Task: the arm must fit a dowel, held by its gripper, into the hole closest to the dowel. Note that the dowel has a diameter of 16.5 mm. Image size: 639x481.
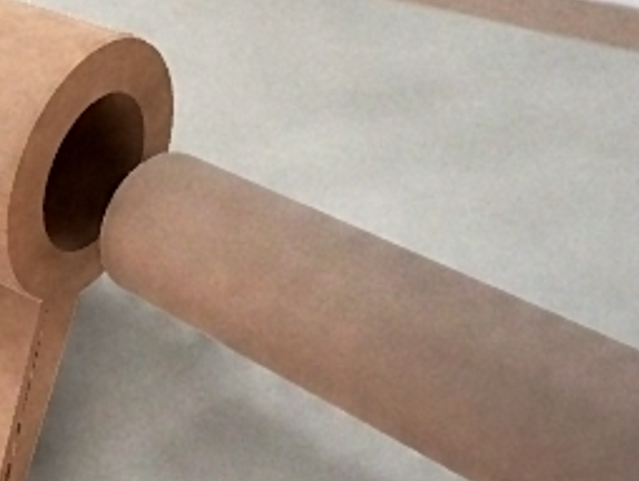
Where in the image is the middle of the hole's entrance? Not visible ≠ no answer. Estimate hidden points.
(95, 173)
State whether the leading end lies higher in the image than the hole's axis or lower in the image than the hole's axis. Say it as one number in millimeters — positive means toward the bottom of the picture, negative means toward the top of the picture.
2.2
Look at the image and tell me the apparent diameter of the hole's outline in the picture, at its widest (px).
170 px
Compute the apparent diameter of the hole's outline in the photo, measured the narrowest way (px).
83 px
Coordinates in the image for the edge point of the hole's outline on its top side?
(129, 94)
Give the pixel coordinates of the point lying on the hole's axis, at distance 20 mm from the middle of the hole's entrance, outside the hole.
(255, 238)
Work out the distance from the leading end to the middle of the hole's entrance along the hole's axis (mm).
3.5 mm
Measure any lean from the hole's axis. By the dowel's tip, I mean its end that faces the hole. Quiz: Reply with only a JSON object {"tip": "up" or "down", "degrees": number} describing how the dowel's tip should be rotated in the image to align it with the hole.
{"tip": "down", "degrees": 3}
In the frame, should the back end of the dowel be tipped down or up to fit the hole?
up
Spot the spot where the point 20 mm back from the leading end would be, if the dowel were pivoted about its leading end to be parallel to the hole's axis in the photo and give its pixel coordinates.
(289, 276)
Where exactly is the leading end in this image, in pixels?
(128, 208)
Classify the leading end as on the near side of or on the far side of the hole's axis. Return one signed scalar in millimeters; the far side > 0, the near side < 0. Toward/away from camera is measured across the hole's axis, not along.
3.7
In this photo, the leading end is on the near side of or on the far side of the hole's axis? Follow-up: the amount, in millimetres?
far side, 3.7 mm
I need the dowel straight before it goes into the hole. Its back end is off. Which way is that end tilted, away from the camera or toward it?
Toward the camera.
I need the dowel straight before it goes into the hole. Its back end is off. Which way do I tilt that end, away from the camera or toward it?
Away from the camera.
